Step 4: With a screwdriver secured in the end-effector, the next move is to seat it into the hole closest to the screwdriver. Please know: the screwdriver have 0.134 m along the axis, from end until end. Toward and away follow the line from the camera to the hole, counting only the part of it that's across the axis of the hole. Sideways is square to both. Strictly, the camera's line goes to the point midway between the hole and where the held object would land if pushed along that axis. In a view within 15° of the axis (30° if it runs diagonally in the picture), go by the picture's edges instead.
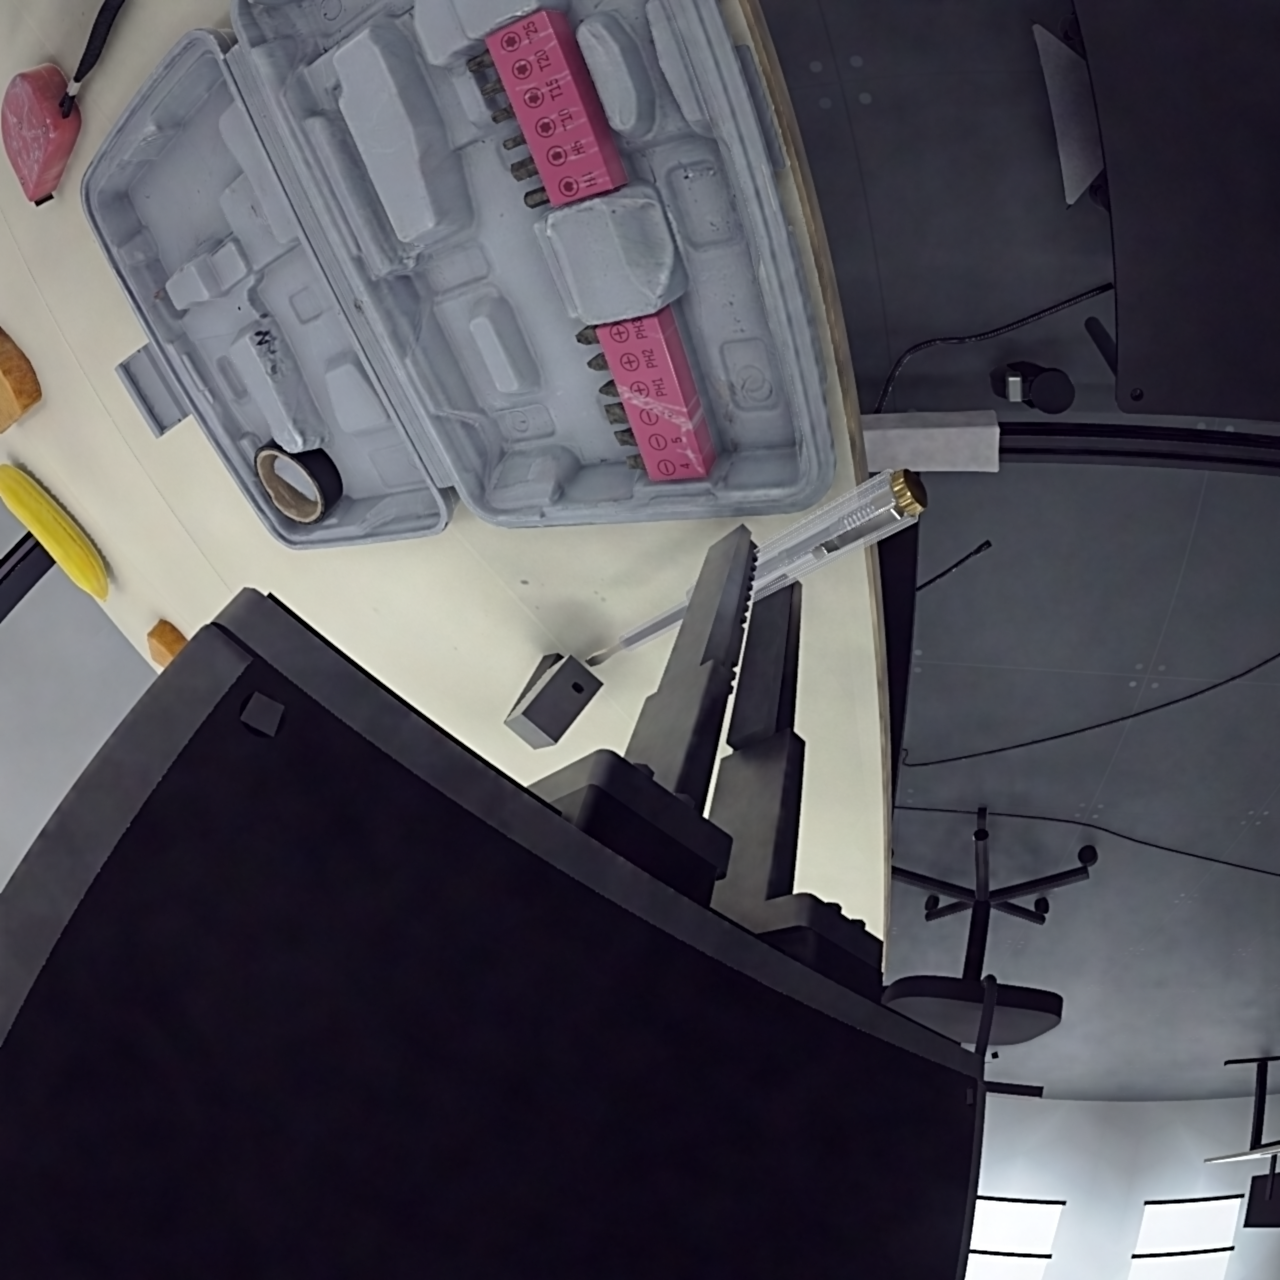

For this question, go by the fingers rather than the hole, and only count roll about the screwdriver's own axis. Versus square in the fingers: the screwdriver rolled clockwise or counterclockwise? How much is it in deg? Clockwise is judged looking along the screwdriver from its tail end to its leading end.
clockwise, 6°
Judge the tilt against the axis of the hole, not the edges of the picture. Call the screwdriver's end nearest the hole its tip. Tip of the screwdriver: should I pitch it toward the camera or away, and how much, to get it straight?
Away, 18°
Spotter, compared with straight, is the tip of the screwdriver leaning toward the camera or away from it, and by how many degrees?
Toward the camera, 18°
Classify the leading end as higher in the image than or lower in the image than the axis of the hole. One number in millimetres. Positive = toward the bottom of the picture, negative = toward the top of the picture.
-5.9
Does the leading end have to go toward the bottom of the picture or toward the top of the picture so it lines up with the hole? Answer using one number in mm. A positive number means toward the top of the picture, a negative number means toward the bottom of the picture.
-5.9
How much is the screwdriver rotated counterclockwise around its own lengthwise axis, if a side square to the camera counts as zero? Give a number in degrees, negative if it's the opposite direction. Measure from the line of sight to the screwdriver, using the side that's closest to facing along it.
22
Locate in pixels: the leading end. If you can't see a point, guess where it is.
(588, 663)
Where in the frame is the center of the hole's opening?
(577, 688)
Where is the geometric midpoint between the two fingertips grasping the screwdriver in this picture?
(756, 568)
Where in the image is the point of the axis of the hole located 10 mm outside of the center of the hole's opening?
(585, 684)
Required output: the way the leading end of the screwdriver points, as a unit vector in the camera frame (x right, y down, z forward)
[-0.60, 0.32, 0.74]
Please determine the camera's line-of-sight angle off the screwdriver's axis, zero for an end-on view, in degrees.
38°
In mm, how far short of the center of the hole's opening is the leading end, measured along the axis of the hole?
15.8 mm
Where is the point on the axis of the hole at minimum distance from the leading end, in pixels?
(589, 681)
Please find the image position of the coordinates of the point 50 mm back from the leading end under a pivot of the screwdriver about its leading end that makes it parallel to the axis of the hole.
(637, 633)
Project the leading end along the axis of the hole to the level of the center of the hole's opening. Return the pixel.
(576, 670)
